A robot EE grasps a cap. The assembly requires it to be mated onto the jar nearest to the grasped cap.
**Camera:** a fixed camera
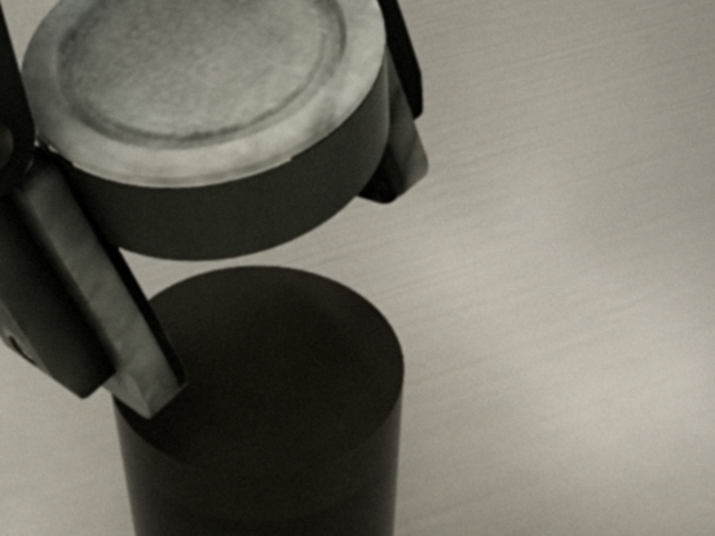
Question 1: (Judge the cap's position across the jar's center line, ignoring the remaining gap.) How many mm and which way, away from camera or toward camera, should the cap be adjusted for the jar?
2 mm toward the camera.

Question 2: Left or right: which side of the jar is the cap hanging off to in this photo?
left

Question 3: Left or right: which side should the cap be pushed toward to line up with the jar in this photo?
right

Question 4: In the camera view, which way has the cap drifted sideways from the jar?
To the left

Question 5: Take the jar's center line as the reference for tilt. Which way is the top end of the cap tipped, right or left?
It's tipped left.

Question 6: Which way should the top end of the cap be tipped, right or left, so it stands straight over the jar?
It should be tipped right.

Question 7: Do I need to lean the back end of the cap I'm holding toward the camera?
No.

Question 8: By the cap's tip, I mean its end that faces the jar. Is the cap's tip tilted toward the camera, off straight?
No.

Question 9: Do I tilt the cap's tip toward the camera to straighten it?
Yes.
